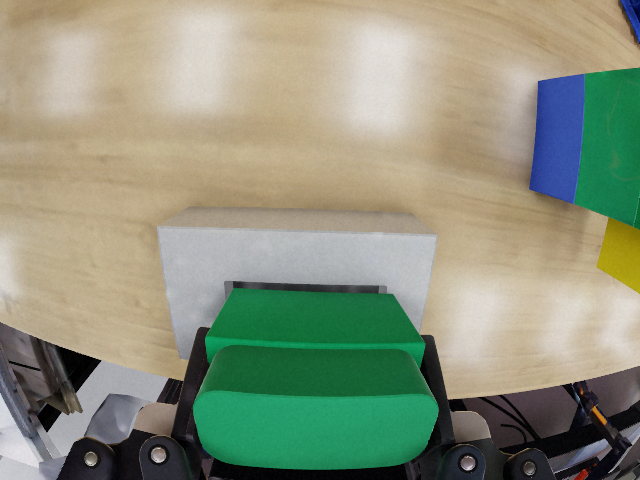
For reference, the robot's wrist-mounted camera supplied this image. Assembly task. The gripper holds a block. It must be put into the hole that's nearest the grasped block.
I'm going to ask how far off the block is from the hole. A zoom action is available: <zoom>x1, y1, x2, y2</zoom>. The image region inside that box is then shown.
<zoom>110, 110, 480, 480</zoom>
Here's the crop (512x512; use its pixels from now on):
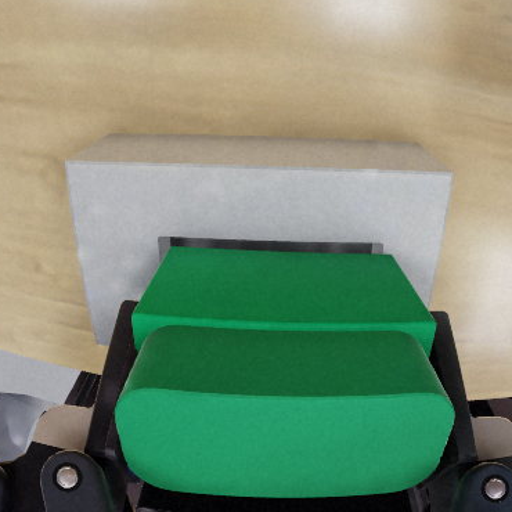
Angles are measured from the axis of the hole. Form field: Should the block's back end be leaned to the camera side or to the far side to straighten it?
The back end should be leaned 5° to the far side.
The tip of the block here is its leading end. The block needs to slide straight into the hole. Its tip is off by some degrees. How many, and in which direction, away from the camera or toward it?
5 degrees, away from the camera.
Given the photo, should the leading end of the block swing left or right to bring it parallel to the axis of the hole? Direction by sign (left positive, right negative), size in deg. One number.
-1
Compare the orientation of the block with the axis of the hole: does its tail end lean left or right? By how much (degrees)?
1 deg right
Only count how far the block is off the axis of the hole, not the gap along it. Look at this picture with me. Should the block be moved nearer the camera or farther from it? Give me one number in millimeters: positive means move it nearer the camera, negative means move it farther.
-1.0 mm
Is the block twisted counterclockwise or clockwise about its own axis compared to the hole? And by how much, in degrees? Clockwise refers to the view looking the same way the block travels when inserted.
1 deg clockwise
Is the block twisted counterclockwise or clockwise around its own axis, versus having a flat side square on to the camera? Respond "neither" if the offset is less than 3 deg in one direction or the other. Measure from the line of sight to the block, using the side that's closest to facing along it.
Clockwise
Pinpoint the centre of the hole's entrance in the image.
(269, 291)
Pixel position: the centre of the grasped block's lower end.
(279, 300)
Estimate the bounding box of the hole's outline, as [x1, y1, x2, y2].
[157, 235, 384, 335]
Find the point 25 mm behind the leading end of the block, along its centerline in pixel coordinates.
(281, 350)
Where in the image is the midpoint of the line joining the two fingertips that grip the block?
(282, 321)
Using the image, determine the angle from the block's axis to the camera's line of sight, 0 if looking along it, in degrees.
29
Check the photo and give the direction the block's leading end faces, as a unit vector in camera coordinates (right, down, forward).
[-0.04, -0.23, 0.97]
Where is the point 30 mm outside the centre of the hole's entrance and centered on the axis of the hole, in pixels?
(266, 356)
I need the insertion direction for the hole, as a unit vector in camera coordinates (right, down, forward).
[-0.02, -0.31, 0.95]
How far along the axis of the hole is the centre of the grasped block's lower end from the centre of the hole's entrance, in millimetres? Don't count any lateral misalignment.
6.5 mm
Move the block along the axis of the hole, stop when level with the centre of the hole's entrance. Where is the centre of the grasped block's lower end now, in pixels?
(279, 288)
